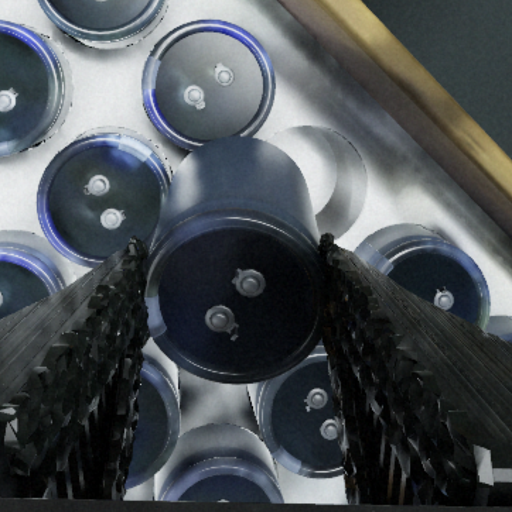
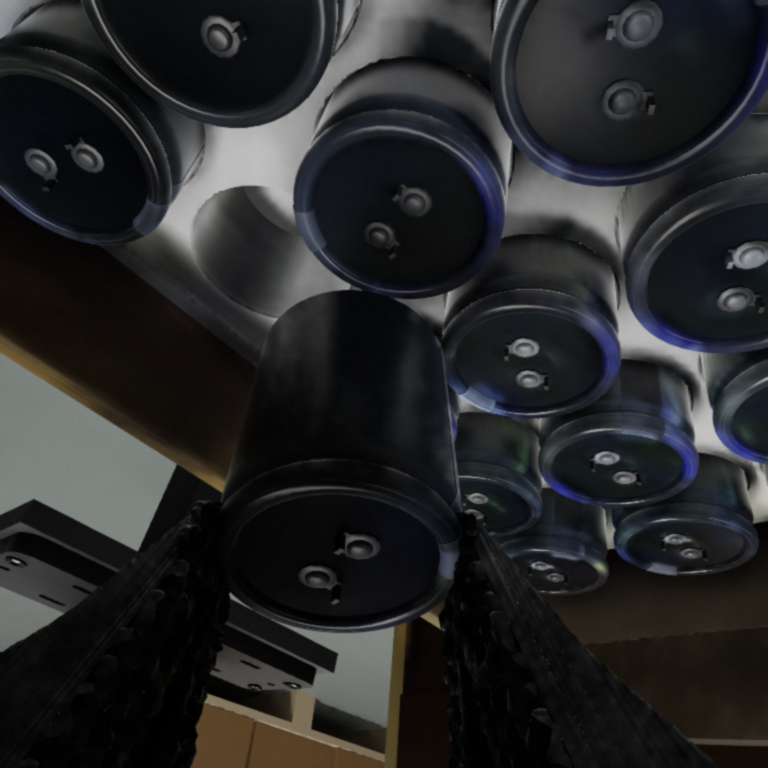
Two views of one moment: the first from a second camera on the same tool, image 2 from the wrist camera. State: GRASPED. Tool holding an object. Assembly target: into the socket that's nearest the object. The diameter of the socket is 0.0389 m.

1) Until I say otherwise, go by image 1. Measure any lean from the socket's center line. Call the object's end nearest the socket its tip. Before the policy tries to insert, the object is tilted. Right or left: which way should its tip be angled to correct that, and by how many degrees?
Left, 8 degrees
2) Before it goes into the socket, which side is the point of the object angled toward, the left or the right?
It's angled toward the right.
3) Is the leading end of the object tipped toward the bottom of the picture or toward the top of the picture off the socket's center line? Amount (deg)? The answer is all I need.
up, 13°
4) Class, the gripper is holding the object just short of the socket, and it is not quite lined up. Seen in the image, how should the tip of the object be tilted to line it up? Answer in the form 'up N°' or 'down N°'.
down 13°
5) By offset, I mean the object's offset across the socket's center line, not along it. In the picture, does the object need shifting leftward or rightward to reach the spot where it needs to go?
It needs shifting rightward.
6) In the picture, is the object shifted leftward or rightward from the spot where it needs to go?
It's shifted leftward.
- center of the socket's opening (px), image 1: (306, 187)
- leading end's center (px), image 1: (238, 201)
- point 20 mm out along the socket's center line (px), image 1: (323, 198)
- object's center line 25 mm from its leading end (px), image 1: (236, 244)
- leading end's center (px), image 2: (353, 366)
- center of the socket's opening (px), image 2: (272, 259)
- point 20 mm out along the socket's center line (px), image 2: (246, 317)
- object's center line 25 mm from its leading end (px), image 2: (347, 449)
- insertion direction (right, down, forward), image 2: [0.17, -0.76, 0.63]
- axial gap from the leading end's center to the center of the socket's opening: 27.4 mm
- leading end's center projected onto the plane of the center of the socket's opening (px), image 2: (376, 280)
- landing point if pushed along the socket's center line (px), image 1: (226, 185)
